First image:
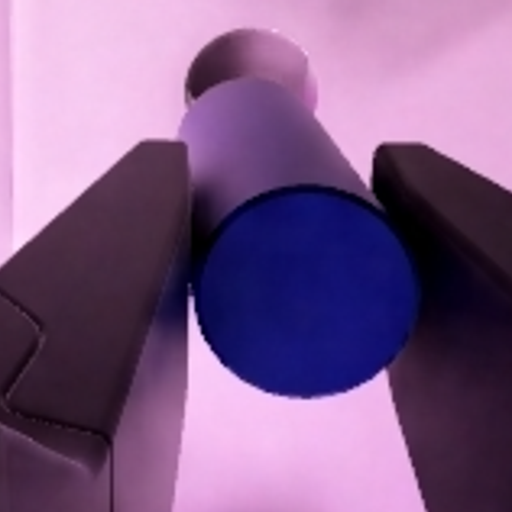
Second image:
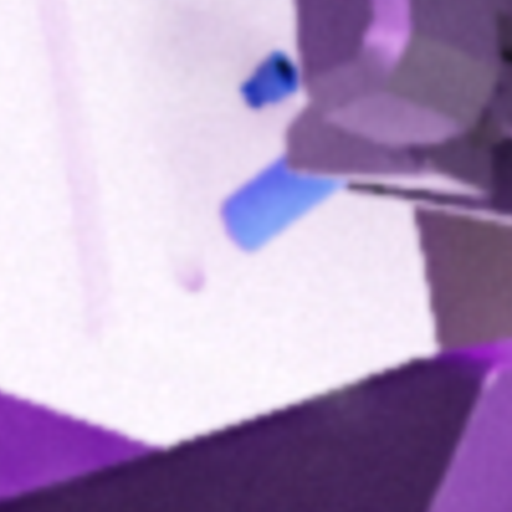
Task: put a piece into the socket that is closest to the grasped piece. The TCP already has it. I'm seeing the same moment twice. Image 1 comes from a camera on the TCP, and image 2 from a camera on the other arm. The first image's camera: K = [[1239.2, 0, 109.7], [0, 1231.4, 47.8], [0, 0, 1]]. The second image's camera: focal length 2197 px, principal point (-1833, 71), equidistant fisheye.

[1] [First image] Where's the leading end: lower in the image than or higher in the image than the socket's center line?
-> lower
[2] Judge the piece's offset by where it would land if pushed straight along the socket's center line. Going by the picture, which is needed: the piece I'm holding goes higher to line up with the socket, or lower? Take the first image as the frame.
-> higher
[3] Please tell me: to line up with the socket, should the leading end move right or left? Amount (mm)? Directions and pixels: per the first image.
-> right, 1.6 mm
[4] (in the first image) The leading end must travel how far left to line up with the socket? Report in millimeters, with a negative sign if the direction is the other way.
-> -1.6
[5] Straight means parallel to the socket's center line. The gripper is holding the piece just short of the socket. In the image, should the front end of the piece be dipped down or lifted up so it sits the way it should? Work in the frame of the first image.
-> up
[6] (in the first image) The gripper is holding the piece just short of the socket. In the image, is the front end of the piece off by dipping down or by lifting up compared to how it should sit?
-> down
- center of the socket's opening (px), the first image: (251, 92)
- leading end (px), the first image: (248, 148)
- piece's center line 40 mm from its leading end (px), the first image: (286, 260)
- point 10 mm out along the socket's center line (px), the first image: (256, 111)
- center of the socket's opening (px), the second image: (186, 260)
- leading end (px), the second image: (239, 226)
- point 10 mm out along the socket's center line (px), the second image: (211, 244)
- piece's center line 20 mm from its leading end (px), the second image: (291, 186)
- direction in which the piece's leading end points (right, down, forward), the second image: [0.00, 0.51, 0.86]
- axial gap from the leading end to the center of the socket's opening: 22.5 mm
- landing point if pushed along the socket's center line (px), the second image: (182, 263)
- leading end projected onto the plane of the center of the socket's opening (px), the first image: (238, 100)
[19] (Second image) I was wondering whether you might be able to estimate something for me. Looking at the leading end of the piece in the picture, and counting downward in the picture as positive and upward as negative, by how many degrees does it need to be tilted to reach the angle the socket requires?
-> -2°
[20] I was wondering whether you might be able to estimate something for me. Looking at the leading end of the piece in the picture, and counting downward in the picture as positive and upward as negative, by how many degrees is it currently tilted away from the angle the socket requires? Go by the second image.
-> +2°
